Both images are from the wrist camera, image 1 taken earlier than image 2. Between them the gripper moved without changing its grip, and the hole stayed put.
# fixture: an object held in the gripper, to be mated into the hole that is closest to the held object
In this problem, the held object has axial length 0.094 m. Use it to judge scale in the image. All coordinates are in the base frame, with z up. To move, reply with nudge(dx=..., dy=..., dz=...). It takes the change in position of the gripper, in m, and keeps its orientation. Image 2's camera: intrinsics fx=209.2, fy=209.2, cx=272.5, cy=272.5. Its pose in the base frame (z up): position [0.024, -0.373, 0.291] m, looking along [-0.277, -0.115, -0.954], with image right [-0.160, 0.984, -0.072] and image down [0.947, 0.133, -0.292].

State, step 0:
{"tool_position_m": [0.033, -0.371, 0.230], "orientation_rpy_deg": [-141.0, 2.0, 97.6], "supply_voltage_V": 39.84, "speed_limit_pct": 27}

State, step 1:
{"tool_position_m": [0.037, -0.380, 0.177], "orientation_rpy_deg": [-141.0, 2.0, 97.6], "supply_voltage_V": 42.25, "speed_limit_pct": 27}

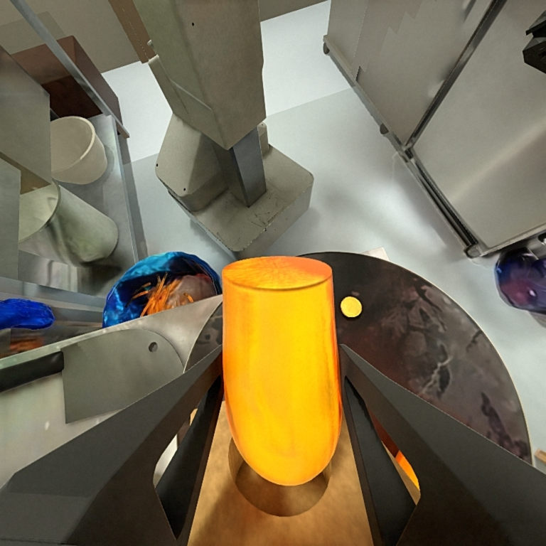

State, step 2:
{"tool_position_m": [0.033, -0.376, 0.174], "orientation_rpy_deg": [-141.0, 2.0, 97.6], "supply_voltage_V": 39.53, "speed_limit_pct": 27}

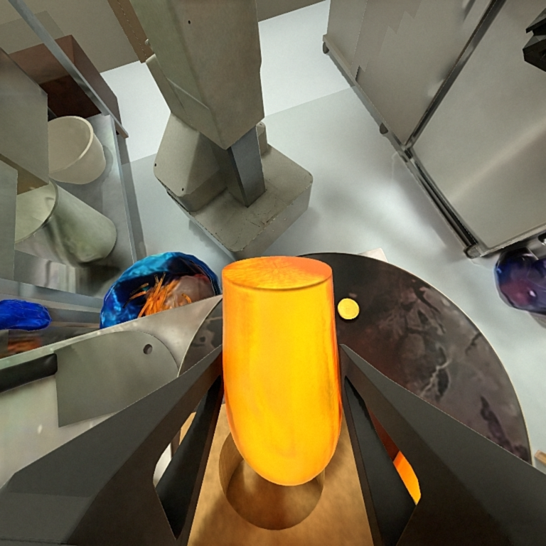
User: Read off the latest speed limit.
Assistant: 27%

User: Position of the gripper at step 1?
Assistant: [0.037, -0.380, 0.177]
